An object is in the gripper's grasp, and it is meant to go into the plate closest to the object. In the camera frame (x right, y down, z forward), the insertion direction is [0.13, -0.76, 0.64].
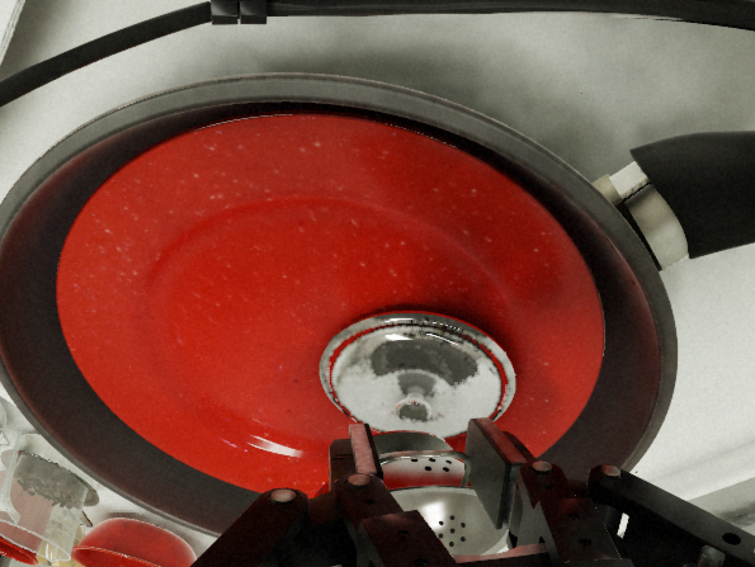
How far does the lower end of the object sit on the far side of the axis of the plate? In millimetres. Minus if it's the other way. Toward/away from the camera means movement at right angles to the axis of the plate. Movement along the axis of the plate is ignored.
19.7
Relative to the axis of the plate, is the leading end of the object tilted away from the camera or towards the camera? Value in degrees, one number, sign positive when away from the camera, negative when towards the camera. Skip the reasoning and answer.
3
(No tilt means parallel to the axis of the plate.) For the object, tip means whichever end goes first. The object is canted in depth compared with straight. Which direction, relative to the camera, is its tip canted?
Away from the camera
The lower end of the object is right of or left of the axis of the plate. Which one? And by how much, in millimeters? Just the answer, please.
Right, 38.5 mm
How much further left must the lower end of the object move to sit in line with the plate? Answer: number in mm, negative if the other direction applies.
38.5
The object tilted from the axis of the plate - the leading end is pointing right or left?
Left
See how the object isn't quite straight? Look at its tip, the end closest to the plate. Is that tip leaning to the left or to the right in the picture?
Left
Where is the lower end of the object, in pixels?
(393, 466)
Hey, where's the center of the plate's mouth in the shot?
(317, 385)
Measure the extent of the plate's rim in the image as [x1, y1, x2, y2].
[63, 124, 596, 502]
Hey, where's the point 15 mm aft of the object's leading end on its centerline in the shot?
(397, 494)
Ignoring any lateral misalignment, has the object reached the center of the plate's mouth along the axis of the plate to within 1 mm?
No
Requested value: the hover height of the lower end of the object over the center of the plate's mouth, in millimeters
26.7 mm
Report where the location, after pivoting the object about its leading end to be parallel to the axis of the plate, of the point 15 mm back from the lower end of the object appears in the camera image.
(391, 495)
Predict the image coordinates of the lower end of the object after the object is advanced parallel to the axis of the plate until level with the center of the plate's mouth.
(396, 418)
